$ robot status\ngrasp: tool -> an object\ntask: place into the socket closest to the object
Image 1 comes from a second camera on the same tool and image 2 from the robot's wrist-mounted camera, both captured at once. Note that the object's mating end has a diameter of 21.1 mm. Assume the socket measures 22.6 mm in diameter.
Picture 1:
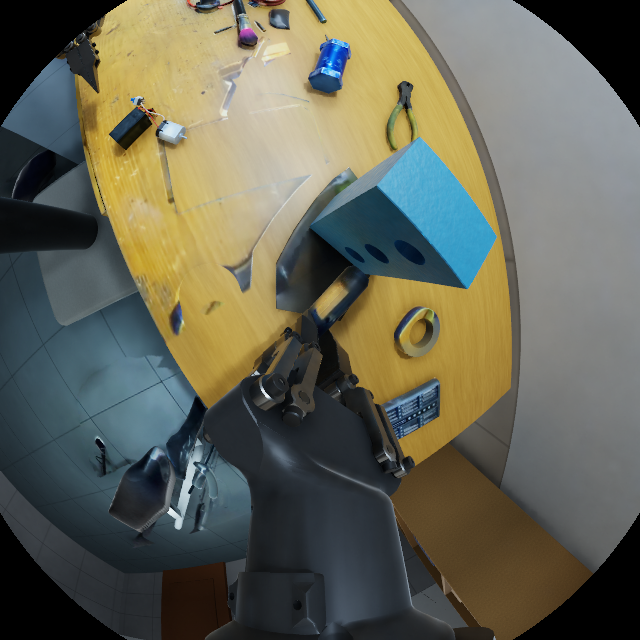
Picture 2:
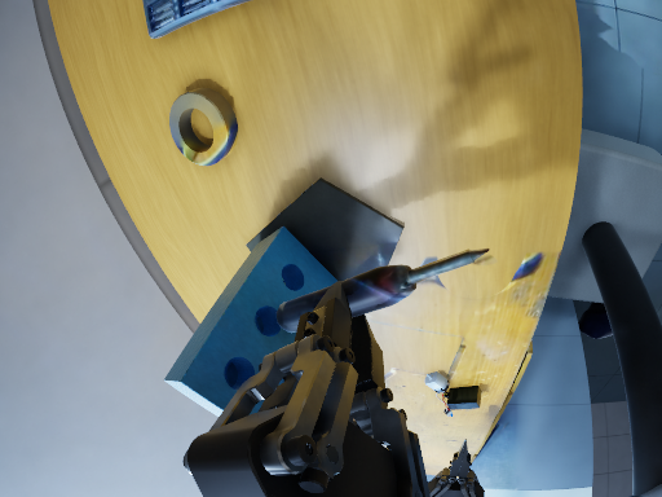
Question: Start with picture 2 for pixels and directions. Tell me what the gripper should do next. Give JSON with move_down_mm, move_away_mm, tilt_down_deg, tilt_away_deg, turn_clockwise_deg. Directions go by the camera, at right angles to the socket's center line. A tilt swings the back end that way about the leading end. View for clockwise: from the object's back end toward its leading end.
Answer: {"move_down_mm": -1.7, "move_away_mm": 0.2, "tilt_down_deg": 0, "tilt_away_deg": -6, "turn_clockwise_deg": 0}
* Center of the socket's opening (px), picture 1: (376, 253)
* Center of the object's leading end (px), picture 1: (361, 272)
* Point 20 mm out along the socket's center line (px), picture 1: (361, 274)
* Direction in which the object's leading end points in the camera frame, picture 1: [0.68, -0.73, -0.07]
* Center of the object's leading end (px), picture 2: (285, 318)
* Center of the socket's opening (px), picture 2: (268, 321)
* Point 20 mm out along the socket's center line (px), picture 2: (285, 315)
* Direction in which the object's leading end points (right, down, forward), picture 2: [-0.76, 0.35, 0.55]
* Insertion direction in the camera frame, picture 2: [-0.69, 0.35, 0.63]
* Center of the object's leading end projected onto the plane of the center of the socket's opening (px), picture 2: (269, 323)
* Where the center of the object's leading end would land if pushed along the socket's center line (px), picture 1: (376, 252)

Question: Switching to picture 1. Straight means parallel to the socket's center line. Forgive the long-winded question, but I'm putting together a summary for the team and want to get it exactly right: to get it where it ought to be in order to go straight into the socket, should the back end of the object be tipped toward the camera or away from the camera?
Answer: Toward

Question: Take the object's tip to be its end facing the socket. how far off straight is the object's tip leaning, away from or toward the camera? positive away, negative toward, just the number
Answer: -3°
